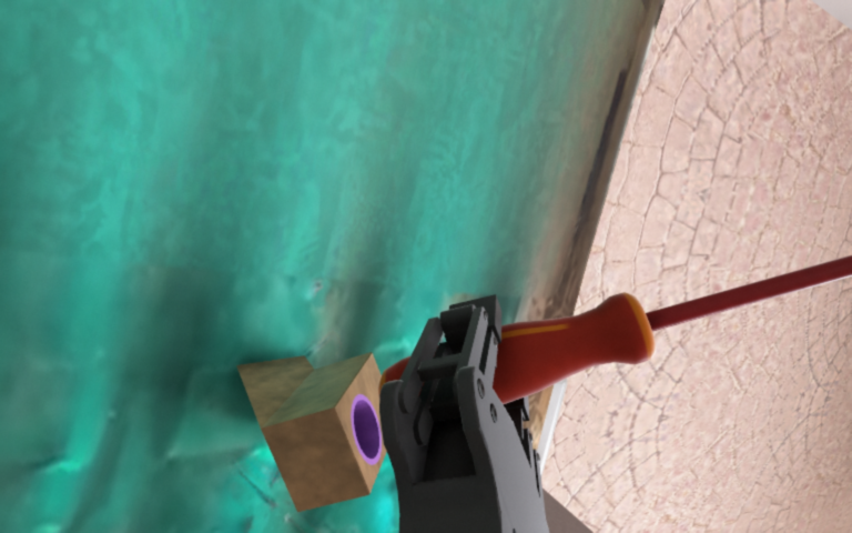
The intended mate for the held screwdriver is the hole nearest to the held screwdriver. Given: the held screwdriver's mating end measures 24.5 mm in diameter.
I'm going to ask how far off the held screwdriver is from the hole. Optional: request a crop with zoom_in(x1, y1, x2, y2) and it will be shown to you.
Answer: zoom_in(160, 133, 560, 533)
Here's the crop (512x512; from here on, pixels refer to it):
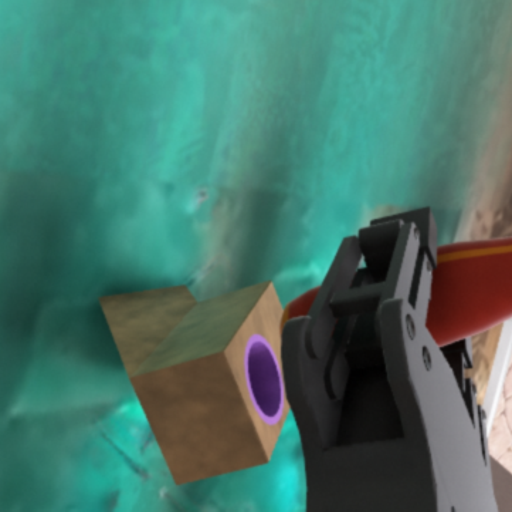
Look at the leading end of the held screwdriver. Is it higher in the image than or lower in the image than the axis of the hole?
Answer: higher
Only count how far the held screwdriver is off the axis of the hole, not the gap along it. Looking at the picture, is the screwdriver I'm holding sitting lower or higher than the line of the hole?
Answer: higher
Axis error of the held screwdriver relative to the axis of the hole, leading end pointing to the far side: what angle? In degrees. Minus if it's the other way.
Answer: -1.5
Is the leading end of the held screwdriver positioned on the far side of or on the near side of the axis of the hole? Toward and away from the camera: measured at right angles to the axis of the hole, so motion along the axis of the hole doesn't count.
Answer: near side
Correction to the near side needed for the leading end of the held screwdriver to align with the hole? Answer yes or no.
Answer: no
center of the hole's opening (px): (265, 378)
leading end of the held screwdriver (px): (285, 338)
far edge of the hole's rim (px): (278, 373)
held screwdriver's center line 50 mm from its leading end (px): (444, 293)
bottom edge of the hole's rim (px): (273, 416)
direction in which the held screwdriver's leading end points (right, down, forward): [-0.93, 0.31, 0.18]
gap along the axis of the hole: 22.8 mm
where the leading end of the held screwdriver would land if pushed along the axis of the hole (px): (218, 357)
